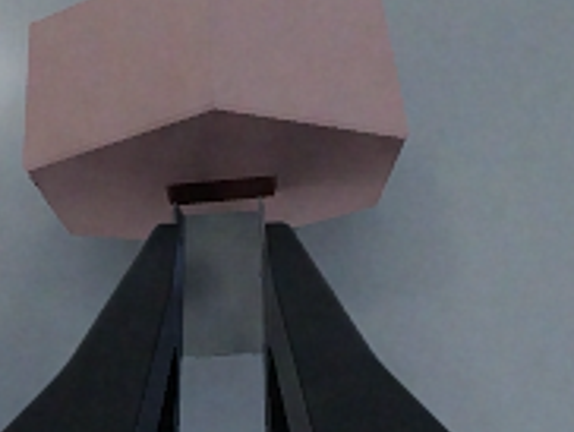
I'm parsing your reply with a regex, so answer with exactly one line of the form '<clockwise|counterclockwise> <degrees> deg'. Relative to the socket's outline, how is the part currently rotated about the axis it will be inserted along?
counterclockwise 7 deg
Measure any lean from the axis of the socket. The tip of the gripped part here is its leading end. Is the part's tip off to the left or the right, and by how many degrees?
The right, 4°
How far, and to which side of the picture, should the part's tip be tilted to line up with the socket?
4° to the left
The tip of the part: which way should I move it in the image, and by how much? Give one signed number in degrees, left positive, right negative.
4°
